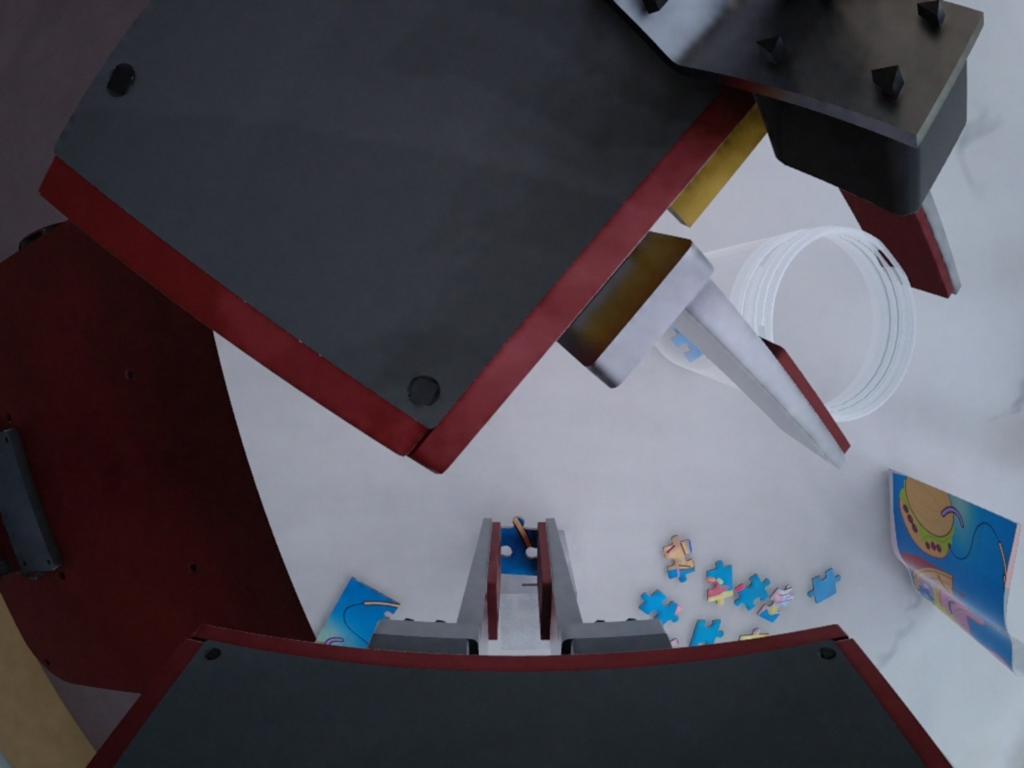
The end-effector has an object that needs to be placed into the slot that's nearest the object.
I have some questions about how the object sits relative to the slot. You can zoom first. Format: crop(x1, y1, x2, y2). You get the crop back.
crop(440, 490, 580, 630)
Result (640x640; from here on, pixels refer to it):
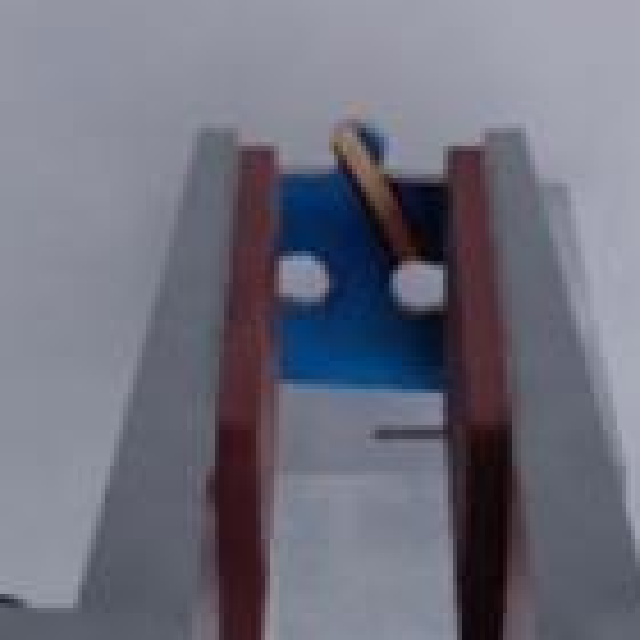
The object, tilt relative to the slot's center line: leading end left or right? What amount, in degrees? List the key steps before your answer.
Leading end at [360, 384]
20 mm back along its center line: [360, 175]
If it were straight, that would be at [357, 170]
The difference has a component of 2.9 px right
At about 12.43 px/mm, that's 2.9 / 12.43 = 0.2 mm
Its tail end leans asin(0.2 / 20) = 1° that way, so its leading end points left
Answer: left, 1°
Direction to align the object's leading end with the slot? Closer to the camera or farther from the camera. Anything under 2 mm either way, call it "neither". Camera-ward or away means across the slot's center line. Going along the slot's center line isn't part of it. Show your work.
Leading end at [360, 384], slot at [463, 432]
Gap along the axis ≈ 9.8 mm
Pushed straight in, it lands at [361, 481]
Its miss has a component of 48.4 px closer to the camera
Scale that way ≈ 5.84 px/mm
Offset = 48.4 / 5.84 = 8.3 mm
Answer: farther
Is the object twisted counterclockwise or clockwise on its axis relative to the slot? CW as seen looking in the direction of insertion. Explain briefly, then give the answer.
Across its leading end, its midline runs from [272, 378] to [449, 389]
Matched to the slot, that would run from [271, 384] to [449, 383]
So it's rolled about 8° clockwise
Answer: clockwise
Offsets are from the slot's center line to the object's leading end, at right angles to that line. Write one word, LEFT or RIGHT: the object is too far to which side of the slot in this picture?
LEFT
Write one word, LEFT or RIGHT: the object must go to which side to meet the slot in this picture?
RIGHT
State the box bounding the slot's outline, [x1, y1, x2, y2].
[375, 423, 552, 440]
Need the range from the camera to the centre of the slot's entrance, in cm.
21.8 cm
